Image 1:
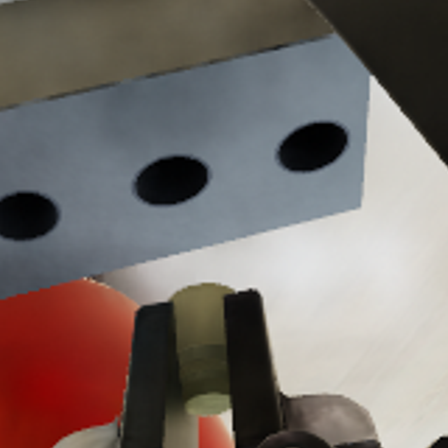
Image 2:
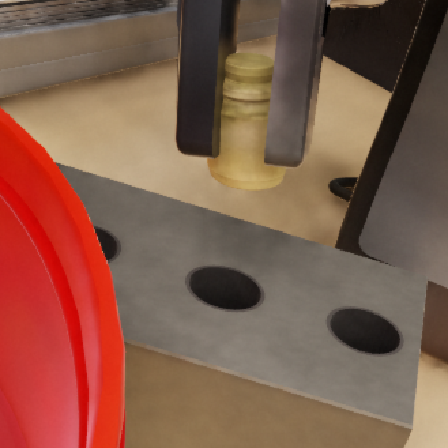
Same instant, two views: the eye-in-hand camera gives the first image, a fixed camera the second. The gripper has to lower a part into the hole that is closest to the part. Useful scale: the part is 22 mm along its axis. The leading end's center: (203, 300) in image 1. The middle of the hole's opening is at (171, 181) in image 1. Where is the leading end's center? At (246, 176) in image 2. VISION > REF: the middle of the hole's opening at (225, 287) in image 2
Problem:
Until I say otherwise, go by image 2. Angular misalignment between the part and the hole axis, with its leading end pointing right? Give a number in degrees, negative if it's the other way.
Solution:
9.8

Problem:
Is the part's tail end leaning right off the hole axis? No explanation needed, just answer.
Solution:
no

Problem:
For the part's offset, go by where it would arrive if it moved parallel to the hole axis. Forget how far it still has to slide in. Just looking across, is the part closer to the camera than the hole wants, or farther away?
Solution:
closer

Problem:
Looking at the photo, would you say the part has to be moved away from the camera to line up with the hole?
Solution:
Yes
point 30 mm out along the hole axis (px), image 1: (205, 293)
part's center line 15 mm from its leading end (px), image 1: (208, 370)
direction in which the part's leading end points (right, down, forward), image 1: [-0.08, -0.72, 0.69]
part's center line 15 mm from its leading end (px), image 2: (249, 98)
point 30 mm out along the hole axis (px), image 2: (253, 165)
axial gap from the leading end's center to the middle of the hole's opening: 29.1 mm
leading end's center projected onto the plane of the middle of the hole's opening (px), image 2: (219, 296)
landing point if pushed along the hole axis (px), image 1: (172, 192)
